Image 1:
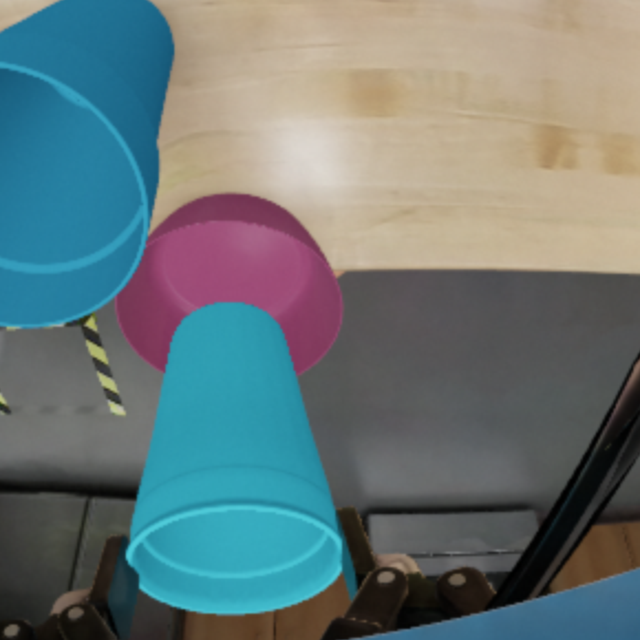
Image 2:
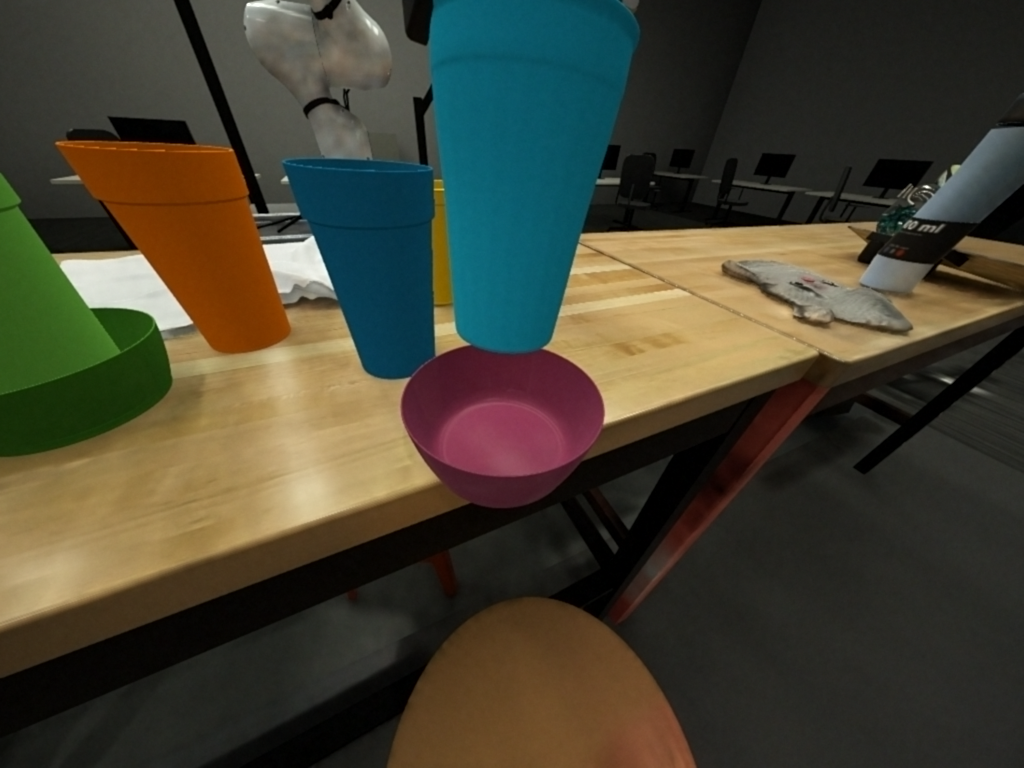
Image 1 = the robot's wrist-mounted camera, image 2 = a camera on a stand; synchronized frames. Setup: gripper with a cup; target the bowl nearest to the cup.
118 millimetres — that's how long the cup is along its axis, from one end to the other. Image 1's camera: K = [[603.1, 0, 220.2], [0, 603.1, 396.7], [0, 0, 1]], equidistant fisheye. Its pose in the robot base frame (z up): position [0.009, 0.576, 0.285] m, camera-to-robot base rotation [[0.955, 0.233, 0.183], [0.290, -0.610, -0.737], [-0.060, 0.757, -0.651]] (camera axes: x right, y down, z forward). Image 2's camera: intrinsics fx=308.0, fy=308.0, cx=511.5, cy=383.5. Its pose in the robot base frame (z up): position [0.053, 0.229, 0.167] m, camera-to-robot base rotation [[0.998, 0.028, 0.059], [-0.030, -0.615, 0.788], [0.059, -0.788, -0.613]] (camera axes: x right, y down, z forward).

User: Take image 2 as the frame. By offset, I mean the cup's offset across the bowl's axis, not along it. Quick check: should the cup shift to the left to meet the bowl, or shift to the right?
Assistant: It should shift to the right.

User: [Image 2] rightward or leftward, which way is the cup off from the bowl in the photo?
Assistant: leftward

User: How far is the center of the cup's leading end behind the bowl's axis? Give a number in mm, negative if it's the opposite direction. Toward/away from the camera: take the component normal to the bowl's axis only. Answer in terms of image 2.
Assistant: 11.4

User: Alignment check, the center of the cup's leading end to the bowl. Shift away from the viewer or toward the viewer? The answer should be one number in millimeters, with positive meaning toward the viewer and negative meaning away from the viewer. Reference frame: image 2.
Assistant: 11.4

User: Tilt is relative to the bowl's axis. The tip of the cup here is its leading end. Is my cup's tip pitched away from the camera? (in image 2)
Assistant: No.

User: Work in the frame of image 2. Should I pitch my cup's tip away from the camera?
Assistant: Yes.
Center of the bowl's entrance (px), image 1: (228, 315)
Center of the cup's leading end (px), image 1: (228, 345)
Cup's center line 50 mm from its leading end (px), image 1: (230, 423)
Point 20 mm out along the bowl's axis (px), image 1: (226, 342)
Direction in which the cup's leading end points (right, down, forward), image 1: [-0.01, -0.70, 0.71]
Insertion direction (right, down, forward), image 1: [0.06, -0.76, 0.65]
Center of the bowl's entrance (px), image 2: (504, 392)
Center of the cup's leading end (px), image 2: (504, 333)
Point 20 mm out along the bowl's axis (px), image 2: (506, 365)
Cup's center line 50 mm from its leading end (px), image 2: (513, 237)
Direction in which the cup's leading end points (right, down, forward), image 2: [-0.10, 0.84, 0.53]
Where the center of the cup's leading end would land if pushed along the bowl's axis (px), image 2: (501, 381)
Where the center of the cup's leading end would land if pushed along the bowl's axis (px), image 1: (232, 299)

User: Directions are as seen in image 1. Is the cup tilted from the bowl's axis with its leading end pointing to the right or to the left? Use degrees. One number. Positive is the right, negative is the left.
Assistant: -4

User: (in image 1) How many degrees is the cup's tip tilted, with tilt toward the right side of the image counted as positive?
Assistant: -4°

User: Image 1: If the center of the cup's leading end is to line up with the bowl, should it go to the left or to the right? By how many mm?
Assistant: Left, 1.3 mm

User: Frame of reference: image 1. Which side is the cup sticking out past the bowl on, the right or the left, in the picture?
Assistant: right
